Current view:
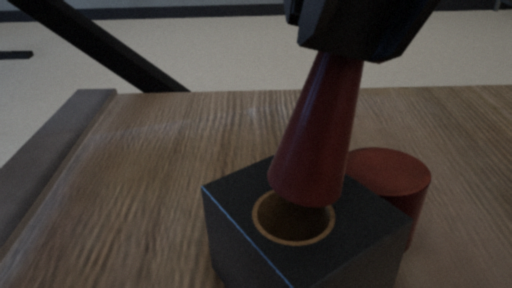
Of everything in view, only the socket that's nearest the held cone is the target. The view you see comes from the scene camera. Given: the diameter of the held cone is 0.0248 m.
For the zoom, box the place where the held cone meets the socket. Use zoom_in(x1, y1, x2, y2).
zoom_in(100, 8, 380, 288)
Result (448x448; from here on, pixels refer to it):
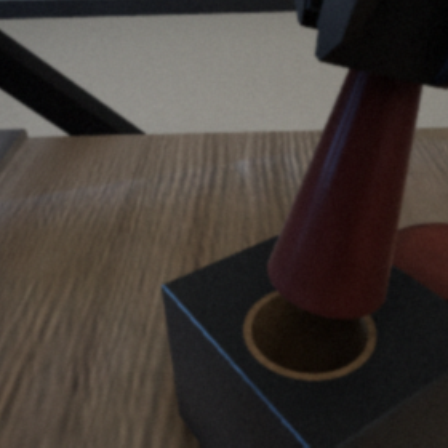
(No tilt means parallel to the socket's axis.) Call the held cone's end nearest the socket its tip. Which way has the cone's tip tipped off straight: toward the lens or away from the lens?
Toward the lens, by 3°.
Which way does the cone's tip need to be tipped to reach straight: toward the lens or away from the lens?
Away from the lens, by 3°.
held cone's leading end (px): (326, 278)
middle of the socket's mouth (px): (309, 328)
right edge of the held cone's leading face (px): (385, 291)
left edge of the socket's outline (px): (251, 324)
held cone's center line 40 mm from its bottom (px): (380, 95)
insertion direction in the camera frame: [0.02, 0.83, 0.55]
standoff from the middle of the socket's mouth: 14 mm
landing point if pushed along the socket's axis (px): (323, 329)
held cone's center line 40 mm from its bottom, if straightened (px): (337, 94)
